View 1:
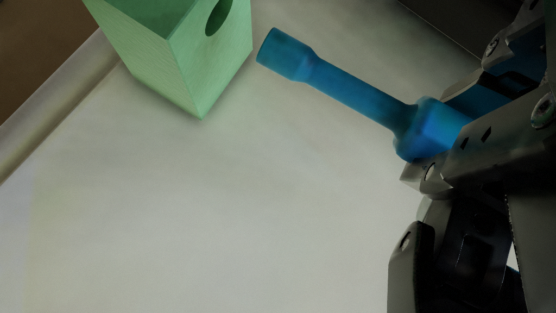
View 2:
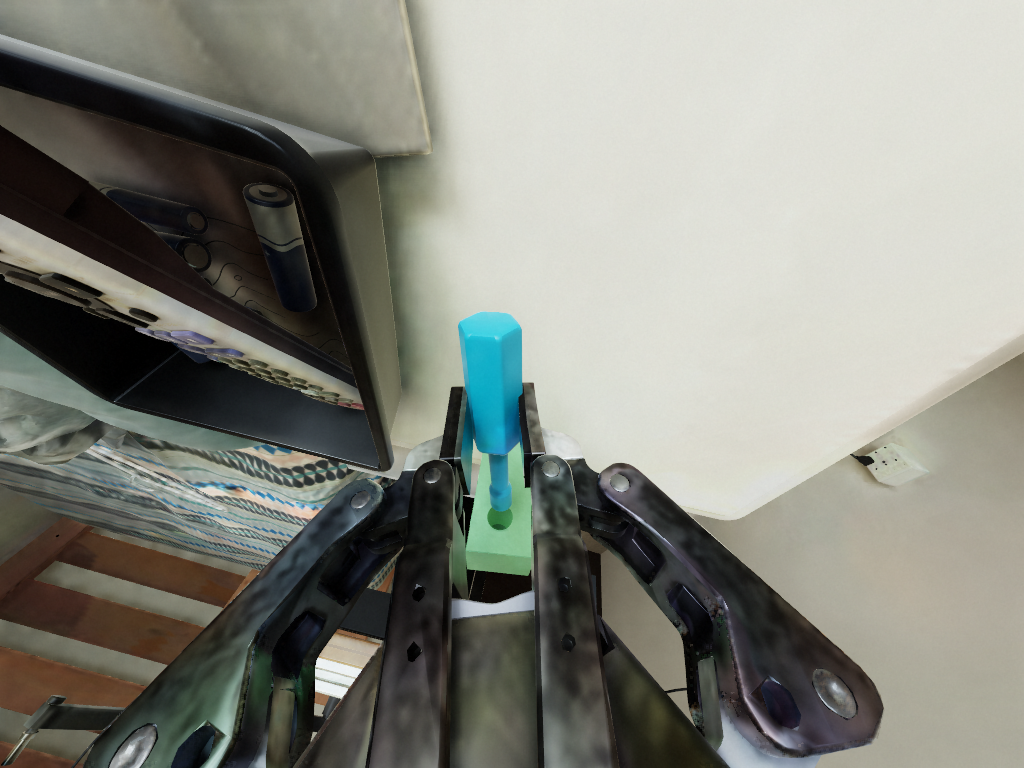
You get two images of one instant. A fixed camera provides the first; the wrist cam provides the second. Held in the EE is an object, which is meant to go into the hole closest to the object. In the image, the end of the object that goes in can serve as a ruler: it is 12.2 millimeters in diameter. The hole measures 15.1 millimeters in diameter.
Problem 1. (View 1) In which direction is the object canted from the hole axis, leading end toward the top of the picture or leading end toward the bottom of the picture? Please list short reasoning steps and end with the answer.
Leading end at [264, 44]
50 mm back along its center line: [404, 122]
If it were straight, that would be at [402, 130]
The difference has a component of 8.5 px toward the top of the picture
At about 3.32 px/mm, that's 8.5 / 3.32 = 2.6 mm
Its rear end leans asin(2.6 / 50) = 3° that way, so its leading end points toward the bottom of the picture
So: Down
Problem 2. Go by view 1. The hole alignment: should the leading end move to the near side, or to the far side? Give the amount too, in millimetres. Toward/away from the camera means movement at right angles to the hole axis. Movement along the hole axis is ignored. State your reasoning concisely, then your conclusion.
View 1: leading end at [264, 44], hole at [219, 14]
View 2: leading end at [501, 501], hole at [500, 516]
Let g be the gap along the axis, d the offset away from view 1's camera, and s the offset downward in view 1
s ≈ 0.3 mm
In view 1 it looks 16.1 mm out along the axis: 0.95 g + 0.32 d = 16.1
In view 2 it looks 7.8 mm out along the axis: 0.38 g + 0.86 d + 0.34 s = 7.8
Solving: g = 16.4 mm, d = 1.7 mm
So: 1.7 mm to the near side
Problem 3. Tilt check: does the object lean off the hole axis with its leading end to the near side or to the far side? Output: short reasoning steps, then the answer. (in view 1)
If it were straight, the object would be seen about 77° from end-on
It's seen about 84° from end-on
Its rear end leans 84 - 77 = 7° to the far side, so its leading end points to the near side
So: Near side
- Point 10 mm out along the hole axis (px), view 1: [246, 31]
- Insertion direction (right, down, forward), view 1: [-0.84, -0.54, 0.09]
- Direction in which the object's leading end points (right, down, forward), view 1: [-0.88, -0.48, -0.02]
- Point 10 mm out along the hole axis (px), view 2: [500, 509]
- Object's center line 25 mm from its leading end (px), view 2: [499, 473]
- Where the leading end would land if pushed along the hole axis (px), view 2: [499, 514]
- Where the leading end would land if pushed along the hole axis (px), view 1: [220, 16]
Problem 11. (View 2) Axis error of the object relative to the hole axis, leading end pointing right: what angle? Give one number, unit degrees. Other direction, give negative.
5
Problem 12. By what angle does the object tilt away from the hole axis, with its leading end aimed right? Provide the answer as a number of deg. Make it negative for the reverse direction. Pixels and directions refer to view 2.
5
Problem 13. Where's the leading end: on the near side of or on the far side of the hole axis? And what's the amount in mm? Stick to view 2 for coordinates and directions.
1.6 mm to the far side
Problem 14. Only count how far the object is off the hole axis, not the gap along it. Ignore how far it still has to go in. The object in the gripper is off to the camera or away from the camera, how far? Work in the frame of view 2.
Away from the camera, 1.6 mm.
